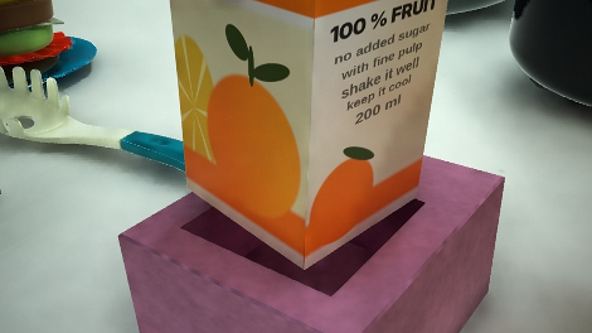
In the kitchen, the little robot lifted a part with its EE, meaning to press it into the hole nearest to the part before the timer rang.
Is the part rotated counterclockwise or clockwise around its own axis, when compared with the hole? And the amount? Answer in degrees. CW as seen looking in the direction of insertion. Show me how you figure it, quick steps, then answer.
Across its lower end, its midline runs from [248, 160] to [367, 230]
Matched to the hole, that would run from [239, 164] to [375, 223]
So it's rolled about 9° clockwise
=> Clockwise, 9°

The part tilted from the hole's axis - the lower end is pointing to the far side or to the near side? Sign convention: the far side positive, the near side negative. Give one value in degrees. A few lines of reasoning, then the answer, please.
Lower end at [302, 192]
30 mm back along its center line: [307, 70]
If it were straight, that would be at [297, 67]
The difference has a component of 2.6 px to the near side
At about 1.58 px/mm, that's 2.6 / 1.58 = 1.6 mm
Its rear end leans asin(1.6 / 30) = 3° that way, so its lower end points to the far side
=> 3

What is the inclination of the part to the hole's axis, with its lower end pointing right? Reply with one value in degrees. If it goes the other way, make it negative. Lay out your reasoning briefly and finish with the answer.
Lower end at [302, 192]
30 mm back along its center line: [307, 70]
If it were straight, that would be at [297, 67]
The difference has a component of 9.1 px right
At about 4.83 px/mm, that's 9.1 / 4.83 = 1.9 mm
Its rear end leans asin(1.9 / 30) = 4° that way, so its lower end points left
=> -4

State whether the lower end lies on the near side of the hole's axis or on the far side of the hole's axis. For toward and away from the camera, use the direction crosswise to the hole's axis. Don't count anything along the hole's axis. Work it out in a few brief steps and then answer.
Lower end at [302, 192], hole at [306, 214]
Gap along the axis ≈ 3.0 mm
Pushed straight in, it lands at [303, 203]
Its miss has a component of 11.5 px to the far side
Scale that way ≈ 2.29 px/mm
Offset = 11.5 / 2.29 = 5.0 mm
=> Far side

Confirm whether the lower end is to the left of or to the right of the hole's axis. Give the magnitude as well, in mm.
Left, 0.5 mm

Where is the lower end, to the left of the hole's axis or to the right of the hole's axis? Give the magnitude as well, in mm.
Left, 0.5 mm

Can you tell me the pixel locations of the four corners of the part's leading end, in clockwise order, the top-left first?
[185, 188], [302, 136], [420, 196], [303, 270]

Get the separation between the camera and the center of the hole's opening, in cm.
13.6 cm

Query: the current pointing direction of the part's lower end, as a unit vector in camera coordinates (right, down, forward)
[-0.03, 0.84, 0.54]

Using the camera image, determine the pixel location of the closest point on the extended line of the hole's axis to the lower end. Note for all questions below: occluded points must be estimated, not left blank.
[305, 203]
